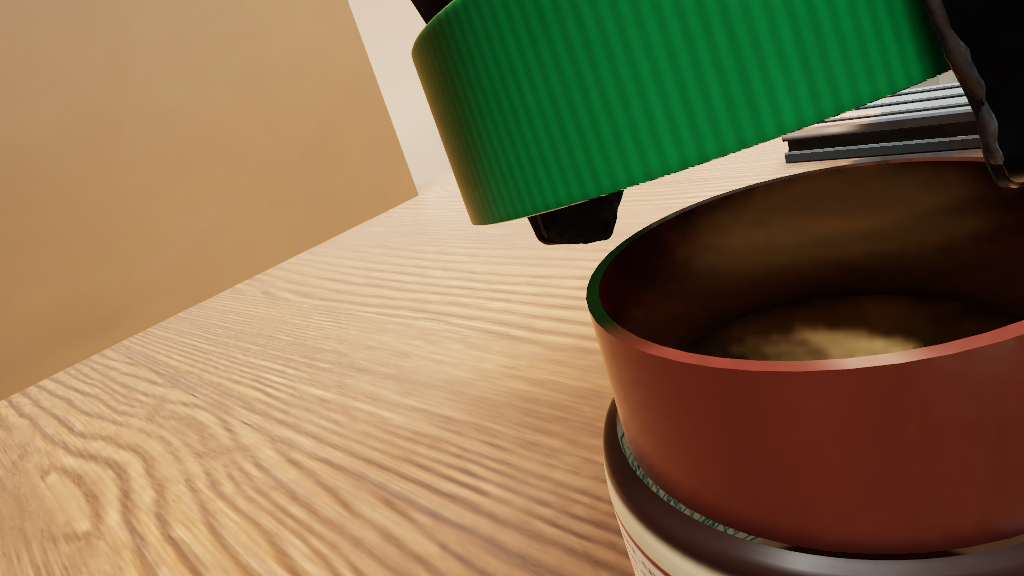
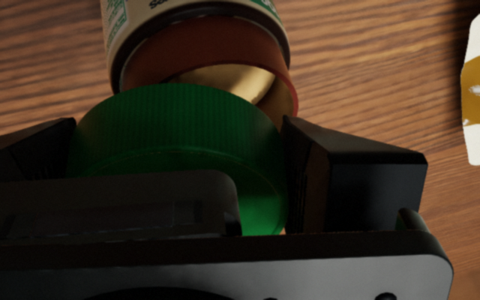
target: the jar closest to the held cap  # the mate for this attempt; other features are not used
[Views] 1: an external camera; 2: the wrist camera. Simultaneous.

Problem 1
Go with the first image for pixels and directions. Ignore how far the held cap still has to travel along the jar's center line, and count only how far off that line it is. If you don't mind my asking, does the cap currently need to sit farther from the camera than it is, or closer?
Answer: closer
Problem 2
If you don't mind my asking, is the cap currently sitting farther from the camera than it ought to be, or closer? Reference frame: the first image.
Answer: farther
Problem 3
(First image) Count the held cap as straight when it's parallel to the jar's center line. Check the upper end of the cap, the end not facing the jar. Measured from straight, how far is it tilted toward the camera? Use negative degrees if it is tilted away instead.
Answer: -8°
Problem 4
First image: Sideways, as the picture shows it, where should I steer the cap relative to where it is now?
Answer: Further right
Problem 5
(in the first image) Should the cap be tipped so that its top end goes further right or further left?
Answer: right
